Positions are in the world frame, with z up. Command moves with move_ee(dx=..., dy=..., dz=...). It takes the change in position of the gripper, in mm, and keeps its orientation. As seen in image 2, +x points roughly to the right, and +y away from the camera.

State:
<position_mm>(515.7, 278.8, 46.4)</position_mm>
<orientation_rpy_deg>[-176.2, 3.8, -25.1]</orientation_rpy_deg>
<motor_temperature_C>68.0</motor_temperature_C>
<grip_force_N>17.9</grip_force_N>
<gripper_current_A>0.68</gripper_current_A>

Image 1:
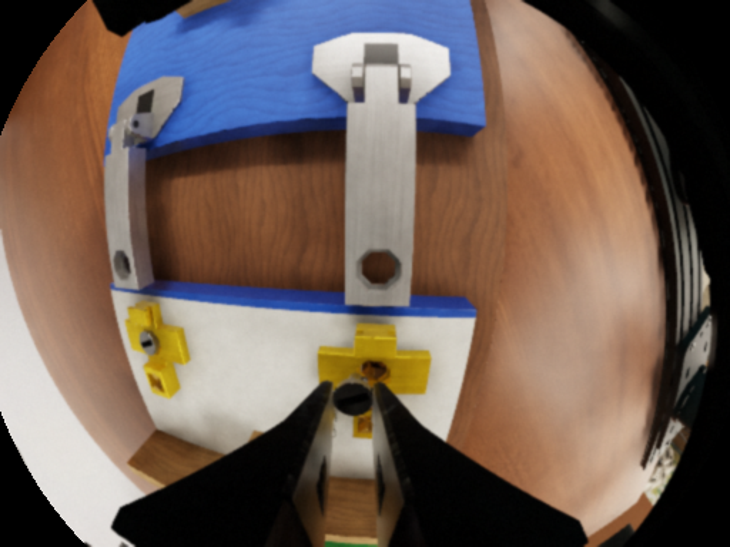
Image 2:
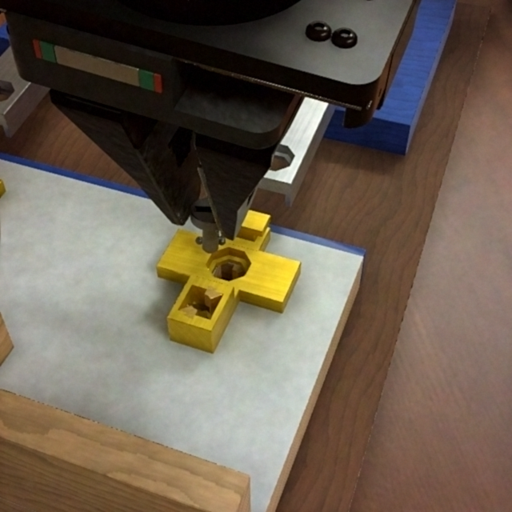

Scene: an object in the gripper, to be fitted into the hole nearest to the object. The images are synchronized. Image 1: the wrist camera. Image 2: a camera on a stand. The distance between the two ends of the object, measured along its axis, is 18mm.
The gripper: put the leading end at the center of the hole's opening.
move_ee(dx=6.2, dy=-3.8, dz=-3.5)
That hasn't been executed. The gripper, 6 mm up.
move_ee(dx=0.0, dy=0.0, dz=6.0)
